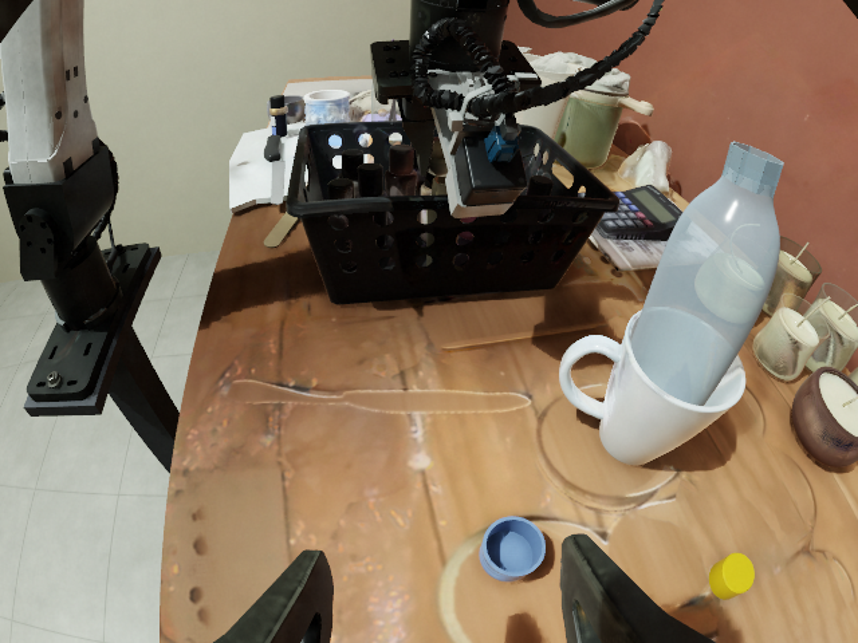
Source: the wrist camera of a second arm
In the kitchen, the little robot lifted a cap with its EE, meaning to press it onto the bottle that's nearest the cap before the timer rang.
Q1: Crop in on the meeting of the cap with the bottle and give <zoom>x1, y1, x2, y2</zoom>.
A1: <zoom>370, 90, 510, 230</zoom>
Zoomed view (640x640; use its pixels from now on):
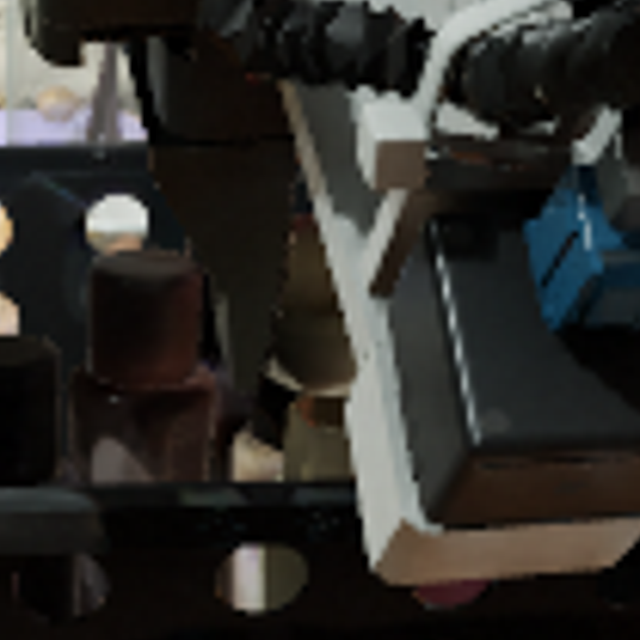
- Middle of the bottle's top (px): (352, 410)
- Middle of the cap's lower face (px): (327, 341)
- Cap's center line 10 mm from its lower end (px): (333, 302)
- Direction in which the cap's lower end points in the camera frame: [-0.07, 0.38, 0.92]
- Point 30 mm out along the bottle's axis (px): (368, 254)
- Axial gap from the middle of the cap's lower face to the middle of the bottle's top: 13 mm
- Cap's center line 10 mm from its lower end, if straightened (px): (332, 289)
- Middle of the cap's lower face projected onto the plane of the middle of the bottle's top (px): (321, 406)
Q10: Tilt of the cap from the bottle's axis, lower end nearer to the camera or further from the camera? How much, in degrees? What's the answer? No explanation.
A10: 25° further
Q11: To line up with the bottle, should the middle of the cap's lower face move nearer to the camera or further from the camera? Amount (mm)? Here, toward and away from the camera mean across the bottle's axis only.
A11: Can't tell exactly from this view: probably between 6 mm nearer and 6 mm further. A closer look or another angle would help.
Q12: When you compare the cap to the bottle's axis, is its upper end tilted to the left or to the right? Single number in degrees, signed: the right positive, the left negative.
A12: 2
